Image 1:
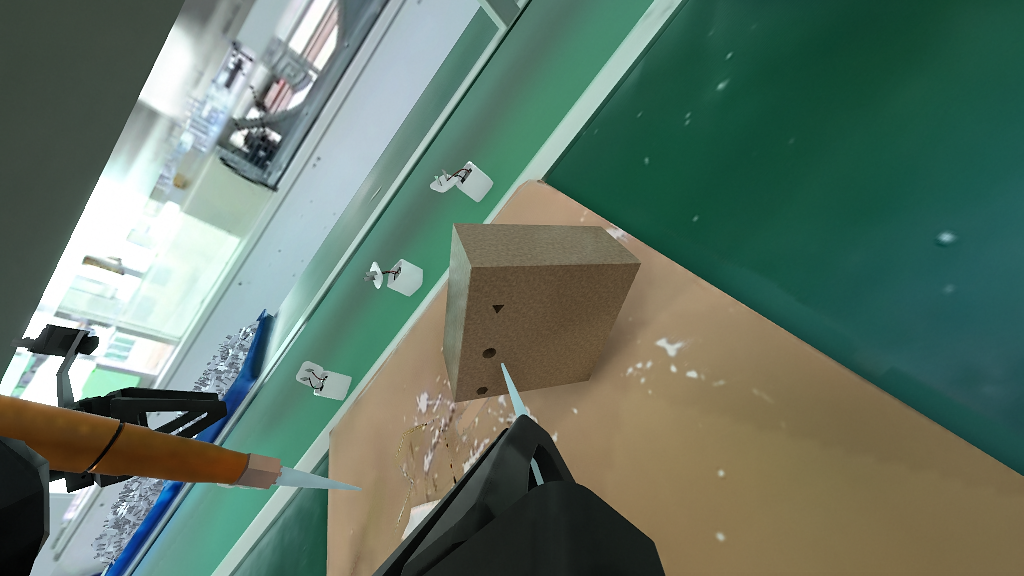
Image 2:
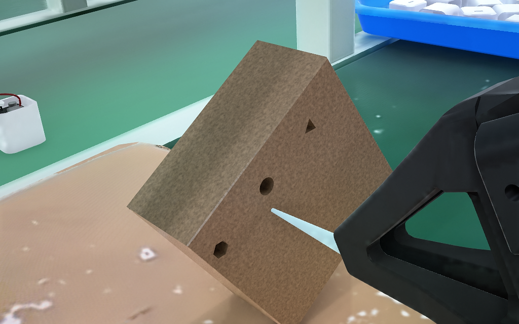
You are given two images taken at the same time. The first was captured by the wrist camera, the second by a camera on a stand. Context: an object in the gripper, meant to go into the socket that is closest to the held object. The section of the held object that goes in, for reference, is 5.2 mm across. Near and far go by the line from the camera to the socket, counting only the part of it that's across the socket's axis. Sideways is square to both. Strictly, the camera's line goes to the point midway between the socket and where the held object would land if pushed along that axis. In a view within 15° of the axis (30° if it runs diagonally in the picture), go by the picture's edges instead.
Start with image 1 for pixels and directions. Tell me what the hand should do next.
Shift the object 3.9 mm to the left and 7.1 mm nearer to the camera. Then slide it straight in.
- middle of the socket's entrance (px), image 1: (489, 353)
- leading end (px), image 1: (502, 364)
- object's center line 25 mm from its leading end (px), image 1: (519, 409)
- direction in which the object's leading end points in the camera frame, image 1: [-0.31, -0.58, 0.75]
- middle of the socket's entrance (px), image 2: (266, 186)
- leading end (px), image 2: (272, 209)
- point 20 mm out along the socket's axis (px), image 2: (308, 206)
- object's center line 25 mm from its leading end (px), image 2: (325, 237)
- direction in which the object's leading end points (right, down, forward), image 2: [-0.67, -0.30, 0.68]
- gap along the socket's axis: 3.0 mm
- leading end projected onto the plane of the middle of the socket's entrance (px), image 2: (266, 206)
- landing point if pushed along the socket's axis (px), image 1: (500, 359)

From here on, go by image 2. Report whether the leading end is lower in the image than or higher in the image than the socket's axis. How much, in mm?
lower, 6.5 mm

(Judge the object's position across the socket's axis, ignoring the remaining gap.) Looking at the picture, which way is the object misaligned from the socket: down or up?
Down
